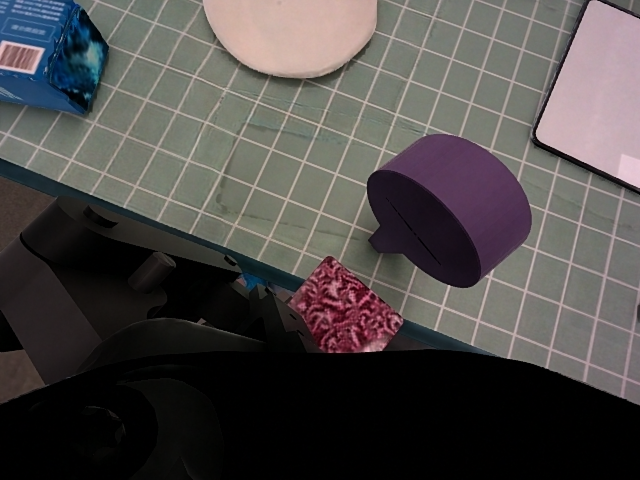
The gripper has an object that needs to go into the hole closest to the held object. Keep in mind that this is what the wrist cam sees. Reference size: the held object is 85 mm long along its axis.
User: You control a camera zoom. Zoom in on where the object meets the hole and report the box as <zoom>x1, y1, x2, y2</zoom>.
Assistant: <zoom>230, 100, 530, 400</zoom>
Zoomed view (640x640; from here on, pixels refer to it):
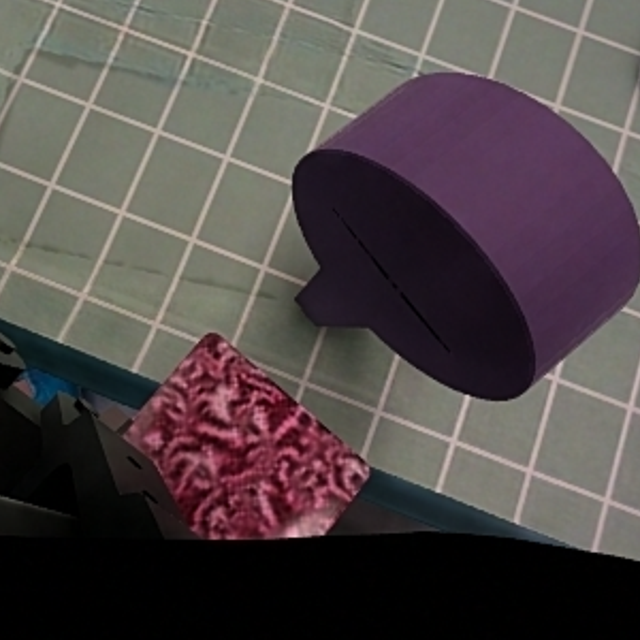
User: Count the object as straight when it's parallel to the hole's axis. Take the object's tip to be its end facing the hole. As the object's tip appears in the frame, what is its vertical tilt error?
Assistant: Tip tilted up
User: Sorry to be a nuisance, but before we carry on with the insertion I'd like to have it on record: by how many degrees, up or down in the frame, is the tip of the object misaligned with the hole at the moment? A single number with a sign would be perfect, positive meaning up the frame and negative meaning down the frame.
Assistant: +11°
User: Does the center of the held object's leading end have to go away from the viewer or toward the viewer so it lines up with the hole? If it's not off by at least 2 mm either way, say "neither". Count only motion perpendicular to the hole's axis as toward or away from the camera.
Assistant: away
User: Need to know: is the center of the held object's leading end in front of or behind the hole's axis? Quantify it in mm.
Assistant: in front, 13.5 mm
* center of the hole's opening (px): (390, 280)
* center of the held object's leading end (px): (291, 397)
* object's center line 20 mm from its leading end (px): (242, 456)
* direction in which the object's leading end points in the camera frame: [0.65, -0.75, 0.12]
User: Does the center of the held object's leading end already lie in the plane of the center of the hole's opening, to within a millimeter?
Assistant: no
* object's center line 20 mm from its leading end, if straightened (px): (232, 445)
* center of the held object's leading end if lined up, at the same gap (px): (268, 378)
